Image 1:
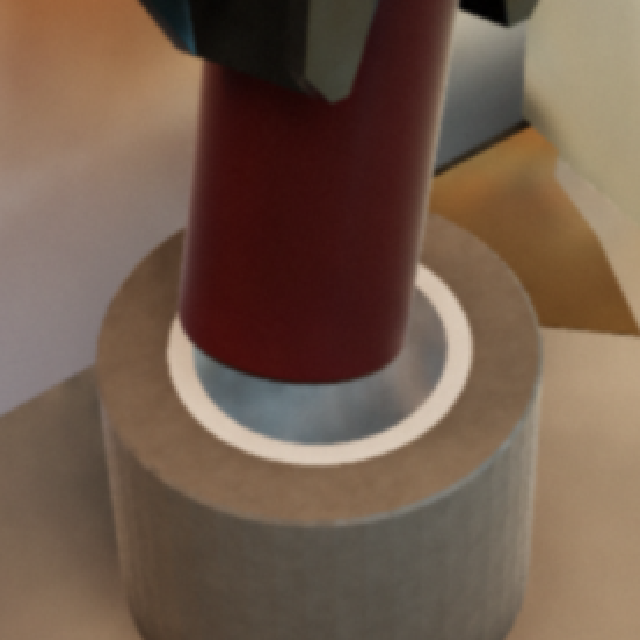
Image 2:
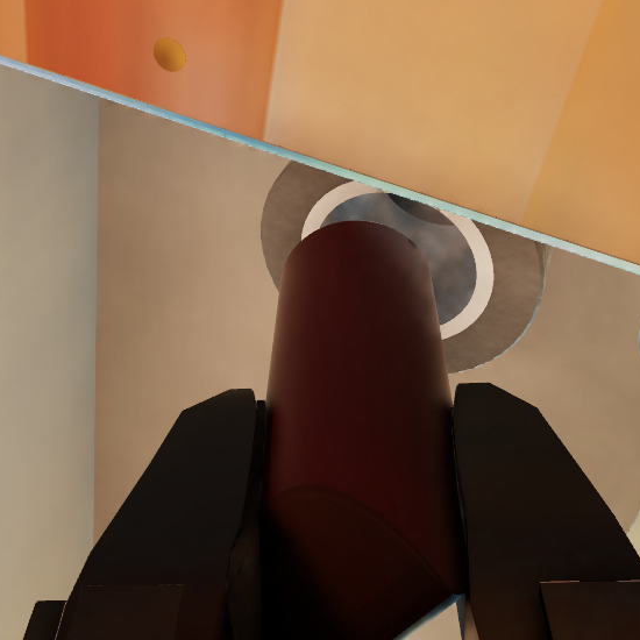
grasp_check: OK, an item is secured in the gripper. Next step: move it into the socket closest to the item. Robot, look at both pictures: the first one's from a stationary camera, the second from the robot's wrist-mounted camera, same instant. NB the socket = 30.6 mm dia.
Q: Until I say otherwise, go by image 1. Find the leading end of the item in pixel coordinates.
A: [292, 325]

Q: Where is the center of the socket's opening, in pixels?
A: [320, 346]

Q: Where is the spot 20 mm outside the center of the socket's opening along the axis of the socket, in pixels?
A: [317, 230]

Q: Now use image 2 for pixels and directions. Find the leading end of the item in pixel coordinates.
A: [355, 285]

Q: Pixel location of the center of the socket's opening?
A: [393, 264]

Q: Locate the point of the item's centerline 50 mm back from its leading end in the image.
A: [360, 486]

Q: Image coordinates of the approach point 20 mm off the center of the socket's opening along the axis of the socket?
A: [361, 331]

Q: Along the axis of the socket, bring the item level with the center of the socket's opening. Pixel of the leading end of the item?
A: [368, 260]

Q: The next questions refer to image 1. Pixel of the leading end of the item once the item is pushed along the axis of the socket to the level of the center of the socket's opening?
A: [294, 370]

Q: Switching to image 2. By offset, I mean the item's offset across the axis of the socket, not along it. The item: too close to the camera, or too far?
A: Too far

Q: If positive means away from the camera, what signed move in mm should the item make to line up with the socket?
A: -2 mm

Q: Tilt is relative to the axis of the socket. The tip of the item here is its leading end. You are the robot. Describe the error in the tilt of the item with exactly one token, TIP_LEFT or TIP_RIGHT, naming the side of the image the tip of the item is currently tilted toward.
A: TIP_LEFT

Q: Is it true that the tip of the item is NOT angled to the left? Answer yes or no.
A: no

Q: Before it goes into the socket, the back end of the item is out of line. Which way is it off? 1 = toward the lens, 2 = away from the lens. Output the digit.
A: 1

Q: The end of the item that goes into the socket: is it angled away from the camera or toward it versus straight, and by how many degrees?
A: Away from the camera, 12°
